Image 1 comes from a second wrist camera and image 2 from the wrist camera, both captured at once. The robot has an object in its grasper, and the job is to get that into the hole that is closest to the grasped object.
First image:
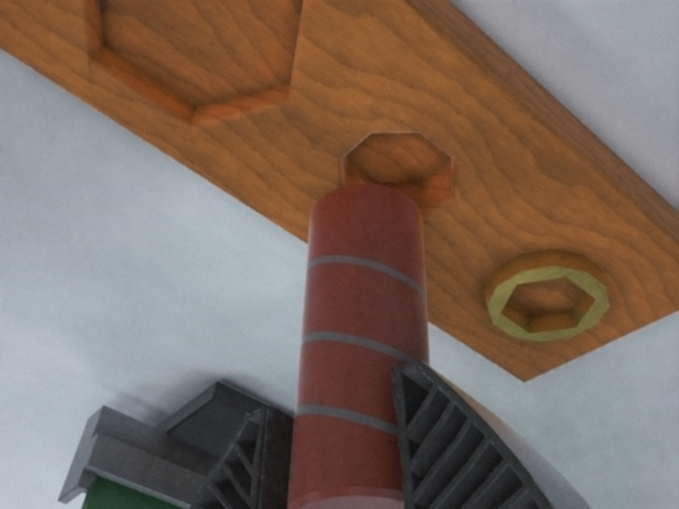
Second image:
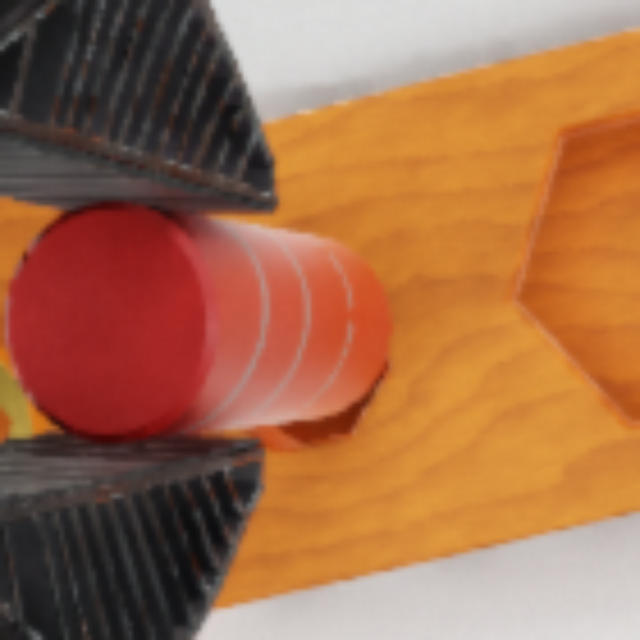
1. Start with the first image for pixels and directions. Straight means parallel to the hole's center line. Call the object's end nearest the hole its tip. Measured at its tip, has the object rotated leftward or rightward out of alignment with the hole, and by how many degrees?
Leftward, 3.3°

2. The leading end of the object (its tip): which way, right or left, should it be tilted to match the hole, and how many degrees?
Right, 3.3°

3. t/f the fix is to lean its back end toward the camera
true

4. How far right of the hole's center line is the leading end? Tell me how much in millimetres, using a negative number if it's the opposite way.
-6

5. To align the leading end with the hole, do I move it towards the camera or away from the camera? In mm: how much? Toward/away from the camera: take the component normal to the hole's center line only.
Away, 2 mm

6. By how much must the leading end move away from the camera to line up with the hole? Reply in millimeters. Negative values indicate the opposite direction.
2
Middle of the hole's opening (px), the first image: (396, 179)
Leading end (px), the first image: (366, 219)
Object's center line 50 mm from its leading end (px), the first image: (363, 438)
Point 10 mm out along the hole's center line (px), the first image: (395, 208)
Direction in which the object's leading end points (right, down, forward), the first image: [0.03, -0.78, 0.63]
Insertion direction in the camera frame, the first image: [0.09, -0.73, 0.68]
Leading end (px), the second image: (306, 327)
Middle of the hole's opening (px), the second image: (293, 353)
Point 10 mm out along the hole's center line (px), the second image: (276, 353)
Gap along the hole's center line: 17 mm
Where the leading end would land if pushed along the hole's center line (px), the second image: (332, 328)
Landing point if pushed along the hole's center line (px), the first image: (370, 169)
